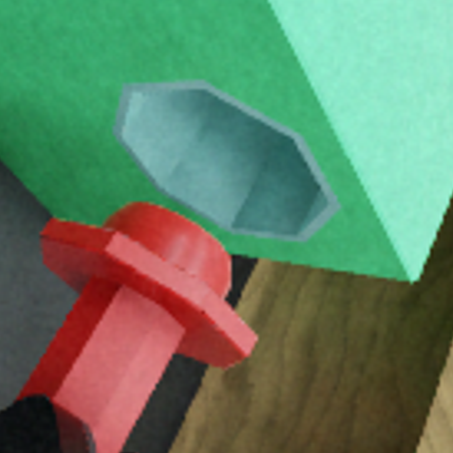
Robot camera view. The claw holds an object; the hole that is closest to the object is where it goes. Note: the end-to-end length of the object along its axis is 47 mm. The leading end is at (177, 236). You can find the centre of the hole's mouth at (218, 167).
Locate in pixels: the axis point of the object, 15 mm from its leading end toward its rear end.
(118, 337)
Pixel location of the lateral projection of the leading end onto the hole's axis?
(173, 244)
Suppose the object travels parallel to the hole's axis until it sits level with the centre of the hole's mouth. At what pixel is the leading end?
(223, 158)
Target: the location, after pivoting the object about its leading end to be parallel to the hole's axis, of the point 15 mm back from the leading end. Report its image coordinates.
(119, 335)
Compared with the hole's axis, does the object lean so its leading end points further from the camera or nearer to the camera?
nearer
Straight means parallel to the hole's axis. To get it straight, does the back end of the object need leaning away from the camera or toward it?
Toward the camera
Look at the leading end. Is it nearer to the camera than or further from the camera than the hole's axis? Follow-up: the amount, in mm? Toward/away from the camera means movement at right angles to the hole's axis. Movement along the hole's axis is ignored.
2.8 mm nearer
